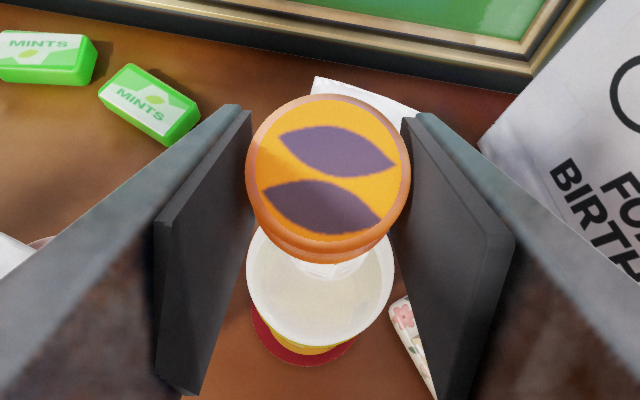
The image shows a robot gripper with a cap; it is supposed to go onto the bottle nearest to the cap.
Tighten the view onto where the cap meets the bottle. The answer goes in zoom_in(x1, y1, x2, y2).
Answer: zoom_in(180, 70, 460, 350)
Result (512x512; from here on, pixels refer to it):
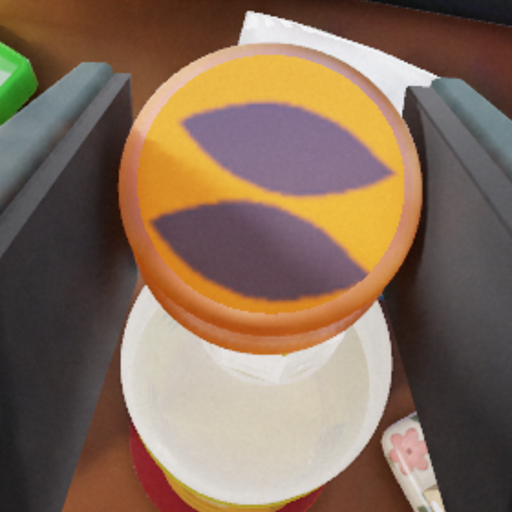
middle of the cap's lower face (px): [265, 221]
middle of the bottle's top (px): [278, 280]
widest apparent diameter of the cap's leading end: 264 px
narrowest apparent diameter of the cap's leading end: 257 px
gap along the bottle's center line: 30.1 mm
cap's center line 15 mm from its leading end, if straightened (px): [275, 169]
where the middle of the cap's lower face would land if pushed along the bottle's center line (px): [252, 288]
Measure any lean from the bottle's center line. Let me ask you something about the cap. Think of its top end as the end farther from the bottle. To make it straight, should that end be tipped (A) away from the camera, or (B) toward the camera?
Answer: A
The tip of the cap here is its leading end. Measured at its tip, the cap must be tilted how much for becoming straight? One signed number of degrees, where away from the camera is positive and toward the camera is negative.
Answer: -10°
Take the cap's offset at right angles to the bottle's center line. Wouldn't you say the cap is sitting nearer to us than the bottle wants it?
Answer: Yes
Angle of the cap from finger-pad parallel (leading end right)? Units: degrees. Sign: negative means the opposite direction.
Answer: 0
